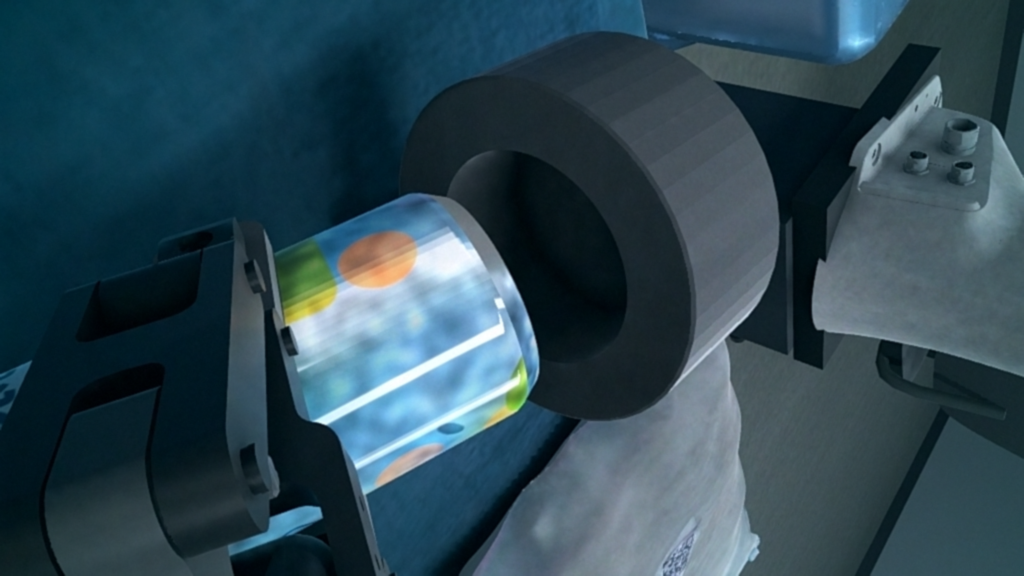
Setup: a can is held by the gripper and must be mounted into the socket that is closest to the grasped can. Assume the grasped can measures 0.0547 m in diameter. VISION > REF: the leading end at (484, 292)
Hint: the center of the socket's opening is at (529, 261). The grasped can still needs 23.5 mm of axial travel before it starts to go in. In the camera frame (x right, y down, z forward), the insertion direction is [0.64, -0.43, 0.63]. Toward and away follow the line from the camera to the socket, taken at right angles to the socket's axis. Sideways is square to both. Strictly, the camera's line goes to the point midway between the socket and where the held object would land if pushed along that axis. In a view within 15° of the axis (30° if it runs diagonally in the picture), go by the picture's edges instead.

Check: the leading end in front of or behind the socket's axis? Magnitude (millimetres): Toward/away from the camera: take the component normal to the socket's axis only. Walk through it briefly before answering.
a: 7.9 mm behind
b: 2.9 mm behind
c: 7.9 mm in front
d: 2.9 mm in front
Leading end at (484, 292), socket at (529, 261)
Gap along the axis ≈ 23.5 mm
Pushed straight in, it lands at (547, 250)
Its miss has a component of 21.3 px toward the viewer
Scale that way ≈ 2.68 px/mm
Offset = 21.3 / 2.68 = 7.9 mm
Answer: c

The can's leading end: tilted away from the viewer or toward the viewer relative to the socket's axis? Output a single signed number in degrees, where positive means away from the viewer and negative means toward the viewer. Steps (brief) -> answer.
If it were straight, the can would be seen about 52° from end-on
It's seen about 74° from end-on
Its back end leans 74 - 52 = 22° away from the viewer, so its leading end points toward the viewer
Answer: -22

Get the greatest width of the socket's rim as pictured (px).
234

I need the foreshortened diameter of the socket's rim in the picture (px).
154

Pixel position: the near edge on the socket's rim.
(600, 213)

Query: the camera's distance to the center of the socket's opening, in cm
22.3 cm

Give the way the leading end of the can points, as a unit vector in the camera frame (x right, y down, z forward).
[0.85, -0.43, 0.30]

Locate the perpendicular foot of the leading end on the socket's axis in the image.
(466, 302)

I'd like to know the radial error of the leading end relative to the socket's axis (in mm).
7.9

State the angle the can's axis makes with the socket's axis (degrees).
23
